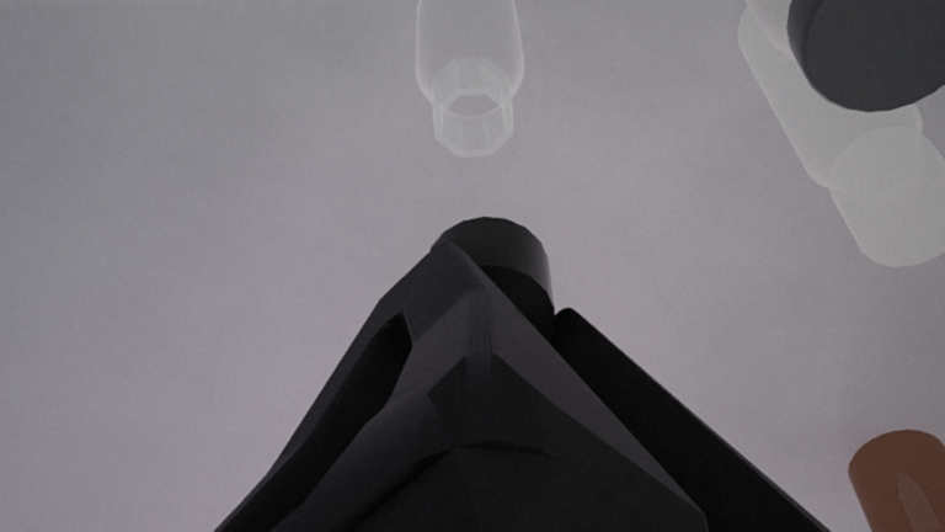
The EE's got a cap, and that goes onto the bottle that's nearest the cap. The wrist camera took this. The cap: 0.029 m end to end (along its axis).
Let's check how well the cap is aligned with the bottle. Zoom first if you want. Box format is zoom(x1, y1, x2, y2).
zoom(260, 0, 660, 400)
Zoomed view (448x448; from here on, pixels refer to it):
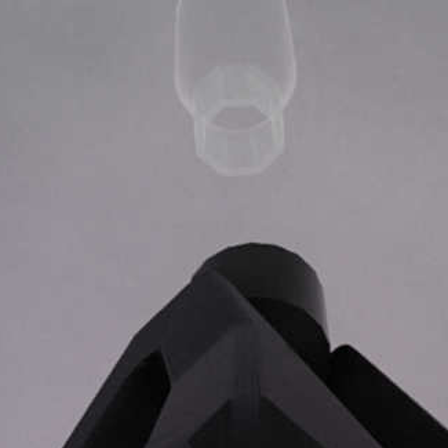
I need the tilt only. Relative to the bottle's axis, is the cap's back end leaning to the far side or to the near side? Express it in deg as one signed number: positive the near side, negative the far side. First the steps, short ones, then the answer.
Leading end at (254, 302)
10 mm back along its center line: (256, 346)
If it were straight, that would be at (258, 352)
The difference has a component of 5.9 px to the near side
At about 6.02 px/mm, that's 5.9 / 6.02 = 1.0 mm
Its back end leans asin(1.0 / 10) = 6° that way, so its leading end points to the far side
Answer: 6
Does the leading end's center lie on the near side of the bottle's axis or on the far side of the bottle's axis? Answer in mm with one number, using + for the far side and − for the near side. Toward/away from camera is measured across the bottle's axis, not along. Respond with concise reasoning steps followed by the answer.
Leading end at (254, 302), bottle at (240, 138)
Gap along the axis ≈ 29.0 mm
Pushed straight on, it lands at (246, 184)
Its miss has a component of 46.2 px to the far side
Scale that way ≈ 5.7 px/mm
Offset = 46.2 / 5.7 = 8.1 mm
Answer: 8.1
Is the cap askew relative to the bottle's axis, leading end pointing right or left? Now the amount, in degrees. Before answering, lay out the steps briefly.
Leading end at (254, 302)
10 mm back along its center line: (256, 346)
If it were straight, that would be at (258, 352)
The difference has a component of 1.2 px left
At about 7.98 px/mm, that's 1.2 / 7.98 = 0.2 mm
Its back end leans asin(0.2 / 10) = 1° that way, so its leading end points right
Answer: Right, 1°
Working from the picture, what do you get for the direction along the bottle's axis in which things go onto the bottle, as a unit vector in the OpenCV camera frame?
[-0.03, -0.62, 0.78]
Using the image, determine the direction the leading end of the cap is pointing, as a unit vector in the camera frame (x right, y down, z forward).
[-0.01, -0.54, 0.84]
